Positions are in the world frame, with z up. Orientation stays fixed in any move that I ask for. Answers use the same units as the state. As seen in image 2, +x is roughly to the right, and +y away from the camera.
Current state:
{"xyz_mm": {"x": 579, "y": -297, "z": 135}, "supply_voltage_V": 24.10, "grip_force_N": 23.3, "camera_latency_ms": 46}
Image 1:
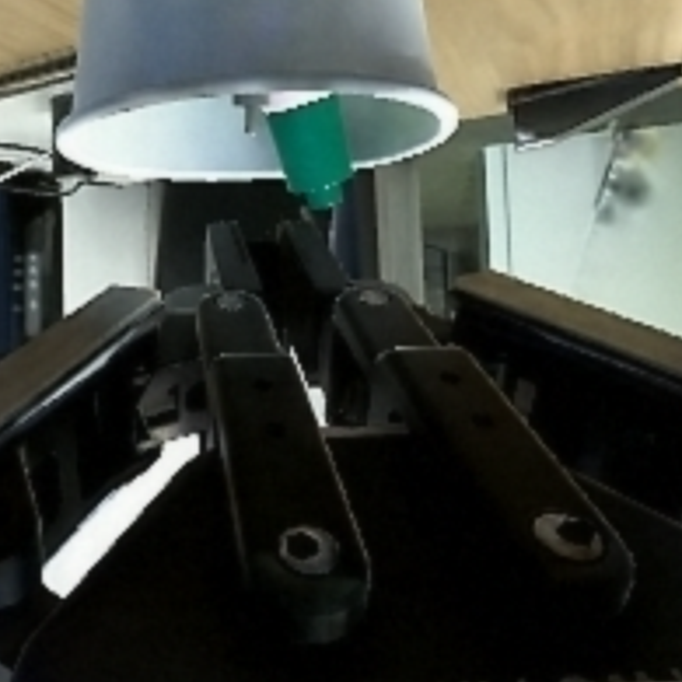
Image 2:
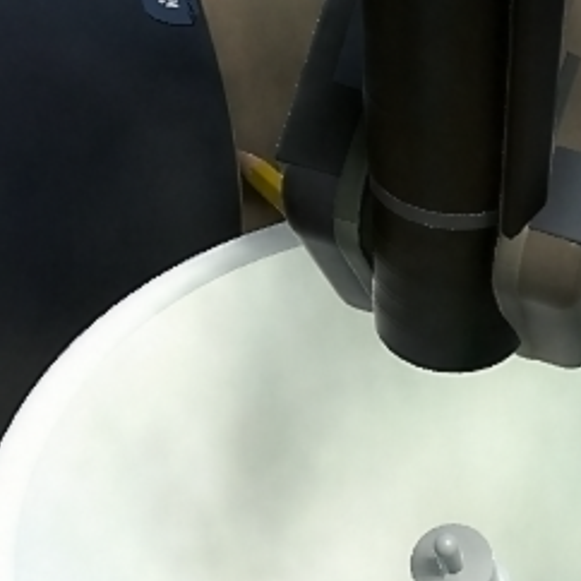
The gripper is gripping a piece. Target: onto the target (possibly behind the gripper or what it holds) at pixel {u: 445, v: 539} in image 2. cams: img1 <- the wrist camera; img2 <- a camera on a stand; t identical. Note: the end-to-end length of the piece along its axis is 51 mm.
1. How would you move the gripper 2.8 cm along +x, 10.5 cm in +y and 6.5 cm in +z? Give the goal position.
{"x": 607, "y": -192, "z": 200}

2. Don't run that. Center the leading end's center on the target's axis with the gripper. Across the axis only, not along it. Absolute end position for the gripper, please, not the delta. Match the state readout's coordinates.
{"x": 579, "y": -300, "z": 135}
